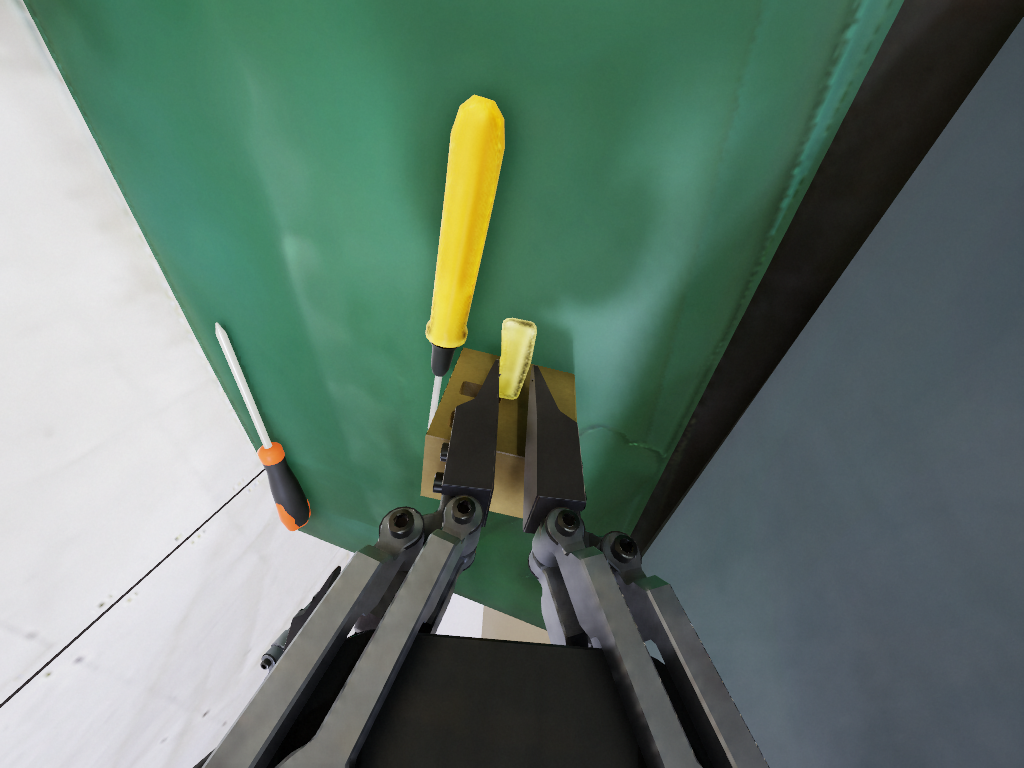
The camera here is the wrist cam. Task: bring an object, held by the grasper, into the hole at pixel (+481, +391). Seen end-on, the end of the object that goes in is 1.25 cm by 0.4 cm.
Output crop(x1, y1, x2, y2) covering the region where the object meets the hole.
crop(430, 300, 560, 430)
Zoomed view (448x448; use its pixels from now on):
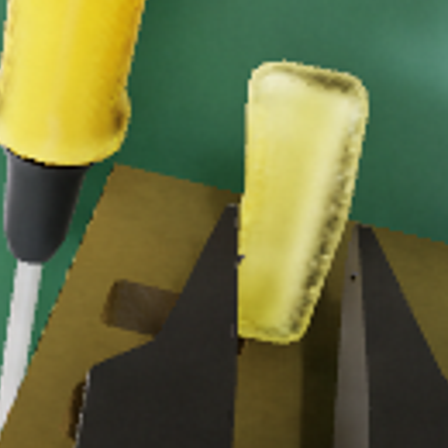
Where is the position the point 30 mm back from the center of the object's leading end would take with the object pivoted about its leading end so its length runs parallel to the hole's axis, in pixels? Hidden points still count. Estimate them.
(311, 118)
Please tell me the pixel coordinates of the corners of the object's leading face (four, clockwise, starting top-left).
(213, 314), (297, 326), (298, 348), (212, 336)
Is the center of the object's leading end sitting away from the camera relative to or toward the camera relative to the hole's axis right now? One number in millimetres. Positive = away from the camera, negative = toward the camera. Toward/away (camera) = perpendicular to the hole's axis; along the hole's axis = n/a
-0.4
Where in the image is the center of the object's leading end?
(255, 331)
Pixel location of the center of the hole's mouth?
(177, 316)
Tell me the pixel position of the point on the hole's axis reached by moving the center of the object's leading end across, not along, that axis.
(178, 311)
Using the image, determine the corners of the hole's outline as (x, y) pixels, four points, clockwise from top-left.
(114, 277), (253, 310), (243, 357), (97, 323)
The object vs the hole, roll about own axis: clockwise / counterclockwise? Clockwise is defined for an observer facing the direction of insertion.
counterclockwise
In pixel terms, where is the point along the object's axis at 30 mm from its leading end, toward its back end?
(311, 118)
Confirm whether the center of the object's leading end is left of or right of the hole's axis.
right
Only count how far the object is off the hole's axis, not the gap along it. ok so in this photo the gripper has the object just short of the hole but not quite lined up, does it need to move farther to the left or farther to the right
farther to the left
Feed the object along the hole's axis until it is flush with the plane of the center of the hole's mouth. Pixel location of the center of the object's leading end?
(254, 336)
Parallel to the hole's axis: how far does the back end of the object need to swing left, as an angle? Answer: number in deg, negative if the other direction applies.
0.0
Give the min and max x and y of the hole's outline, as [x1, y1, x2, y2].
[97, 277, 253, 357]
